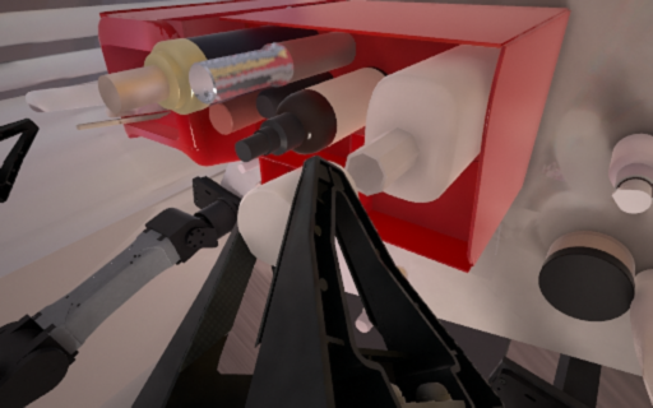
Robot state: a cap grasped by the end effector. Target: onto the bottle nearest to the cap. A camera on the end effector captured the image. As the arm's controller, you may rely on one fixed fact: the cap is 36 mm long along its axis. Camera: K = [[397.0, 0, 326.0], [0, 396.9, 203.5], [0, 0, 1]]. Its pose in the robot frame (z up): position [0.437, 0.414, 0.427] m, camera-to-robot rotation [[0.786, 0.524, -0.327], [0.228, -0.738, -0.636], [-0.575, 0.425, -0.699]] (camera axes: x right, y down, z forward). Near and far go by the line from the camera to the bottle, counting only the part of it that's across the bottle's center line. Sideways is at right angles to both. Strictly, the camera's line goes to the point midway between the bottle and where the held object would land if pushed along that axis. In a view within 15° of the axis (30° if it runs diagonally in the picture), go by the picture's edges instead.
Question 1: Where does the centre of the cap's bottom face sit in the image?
(325, 194)
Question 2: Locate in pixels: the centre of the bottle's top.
(364, 173)
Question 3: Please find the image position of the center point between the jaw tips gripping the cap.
(290, 189)
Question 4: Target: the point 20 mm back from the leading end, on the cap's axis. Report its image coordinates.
(297, 212)
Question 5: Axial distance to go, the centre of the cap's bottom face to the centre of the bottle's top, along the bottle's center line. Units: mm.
28.1 mm
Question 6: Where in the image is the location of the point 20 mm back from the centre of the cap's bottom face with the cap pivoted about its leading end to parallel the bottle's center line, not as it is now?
(290, 219)
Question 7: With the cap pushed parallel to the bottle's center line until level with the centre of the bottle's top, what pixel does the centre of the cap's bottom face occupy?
(364, 167)
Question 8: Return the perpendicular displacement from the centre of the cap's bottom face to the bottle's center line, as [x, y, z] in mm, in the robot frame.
[0.9, -2.5, 0.0]
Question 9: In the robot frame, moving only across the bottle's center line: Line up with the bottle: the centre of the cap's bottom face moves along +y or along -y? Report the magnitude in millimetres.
-y, 2.5 mm
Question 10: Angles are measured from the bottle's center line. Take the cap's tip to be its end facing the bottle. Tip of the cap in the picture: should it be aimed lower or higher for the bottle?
higher
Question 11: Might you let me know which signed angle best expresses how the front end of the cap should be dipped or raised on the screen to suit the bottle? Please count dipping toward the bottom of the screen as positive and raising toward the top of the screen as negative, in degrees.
-2°
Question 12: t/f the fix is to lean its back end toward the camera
false
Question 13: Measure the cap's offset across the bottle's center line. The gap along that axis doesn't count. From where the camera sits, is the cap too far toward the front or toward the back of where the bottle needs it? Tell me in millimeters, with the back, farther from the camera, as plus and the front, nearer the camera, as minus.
-1.8 mm
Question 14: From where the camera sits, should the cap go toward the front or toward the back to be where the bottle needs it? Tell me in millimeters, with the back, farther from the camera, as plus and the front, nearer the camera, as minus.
+1.8 mm
